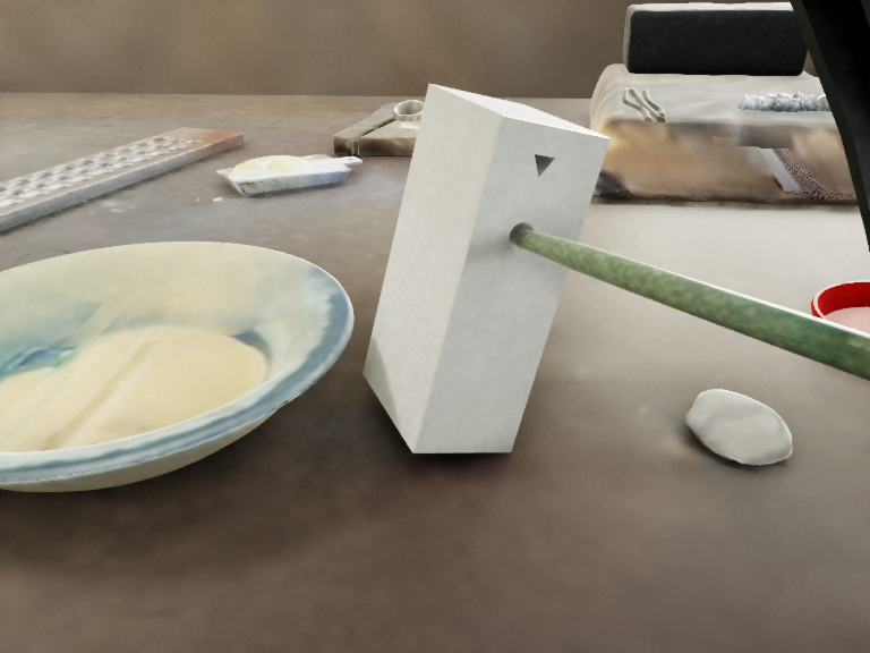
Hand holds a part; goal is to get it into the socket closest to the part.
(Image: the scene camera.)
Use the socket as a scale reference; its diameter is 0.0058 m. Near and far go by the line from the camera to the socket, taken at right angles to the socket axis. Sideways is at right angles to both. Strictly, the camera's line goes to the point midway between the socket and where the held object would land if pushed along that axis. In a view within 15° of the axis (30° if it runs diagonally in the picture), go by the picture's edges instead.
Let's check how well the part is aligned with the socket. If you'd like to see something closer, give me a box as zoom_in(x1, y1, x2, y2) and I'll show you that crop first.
zoom_in(470, 180, 590, 300)
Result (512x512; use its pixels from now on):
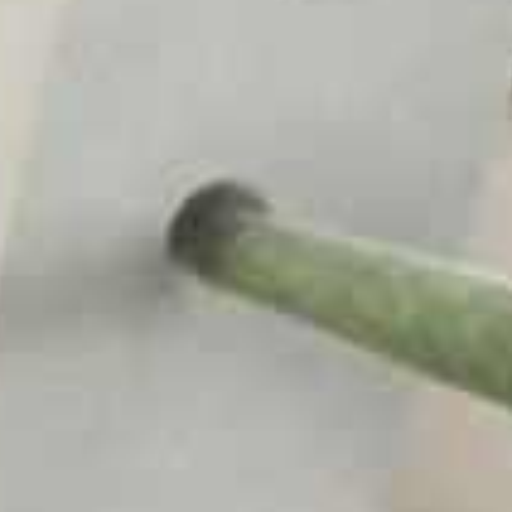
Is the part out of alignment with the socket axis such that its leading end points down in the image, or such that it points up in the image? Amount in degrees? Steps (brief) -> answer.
Leading end at (218, 245)
20 mm back along its center line: (439, 321)
If it were straight, that would be at (429, 391)
The difference has a component of 64.1 px up in the image
At about 23.11 px/mm, that's 64.1 / 23.11 = 2.8 mm
Its tail end leans asin(2.8 / 20) = 8° that way, so its leading end points down in the image
So: Down, 8°
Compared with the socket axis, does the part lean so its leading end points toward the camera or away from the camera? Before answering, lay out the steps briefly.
Leading end at (218, 245)
20 mm back along its center line: (439, 321)
If it were straight, that would be at (429, 391)
The difference has a component of 28.5 px toward the camera
At about 17.92 px/mm, that's 28.5 / 17.92 = 1.6 mm
Its tail end leans asin(1.6 / 20) = 5° that way, so its leading end points away from the camera
So: Away
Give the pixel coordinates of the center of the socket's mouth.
(220, 237)
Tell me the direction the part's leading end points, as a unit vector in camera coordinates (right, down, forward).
[-0.39, -0.27, 0.88]
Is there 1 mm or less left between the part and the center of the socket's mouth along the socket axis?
Yes
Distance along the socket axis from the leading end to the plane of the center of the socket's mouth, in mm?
0.3 mm
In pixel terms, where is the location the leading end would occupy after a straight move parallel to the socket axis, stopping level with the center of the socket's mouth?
(215, 243)
